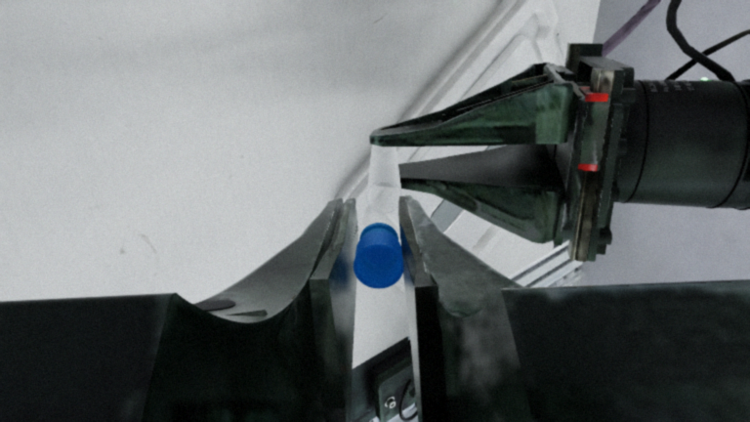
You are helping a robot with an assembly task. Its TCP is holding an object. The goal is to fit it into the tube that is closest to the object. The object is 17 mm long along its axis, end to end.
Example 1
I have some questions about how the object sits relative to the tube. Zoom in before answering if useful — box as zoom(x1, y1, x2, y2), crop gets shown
zoom(300, 150, 440, 290)
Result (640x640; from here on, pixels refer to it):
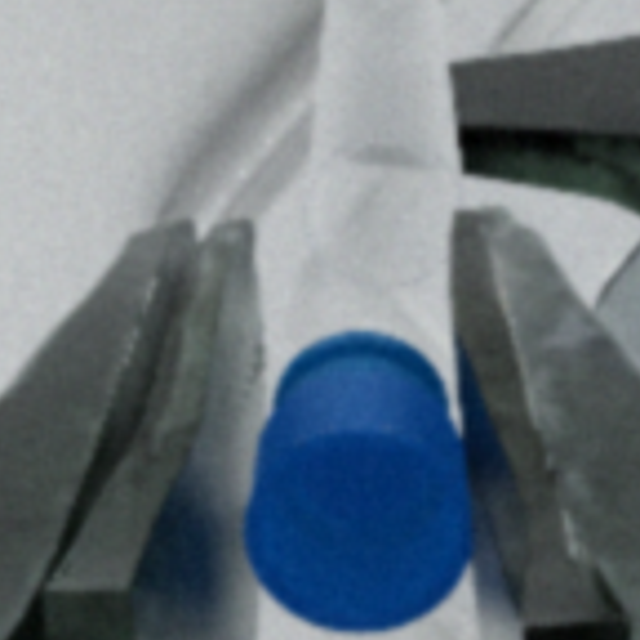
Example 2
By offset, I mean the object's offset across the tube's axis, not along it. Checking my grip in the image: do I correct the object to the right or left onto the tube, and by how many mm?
Right, 1.6 mm
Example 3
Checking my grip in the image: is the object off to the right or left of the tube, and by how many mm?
Left, 1.6 mm
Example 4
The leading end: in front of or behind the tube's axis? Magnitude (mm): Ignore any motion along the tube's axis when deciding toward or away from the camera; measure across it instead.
2.0 mm behind
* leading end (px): [361, 401]
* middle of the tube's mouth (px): [385, 214]
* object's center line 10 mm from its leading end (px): [360, 477]
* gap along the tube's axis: 28.7 mm
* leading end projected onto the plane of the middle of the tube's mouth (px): [363, 240]
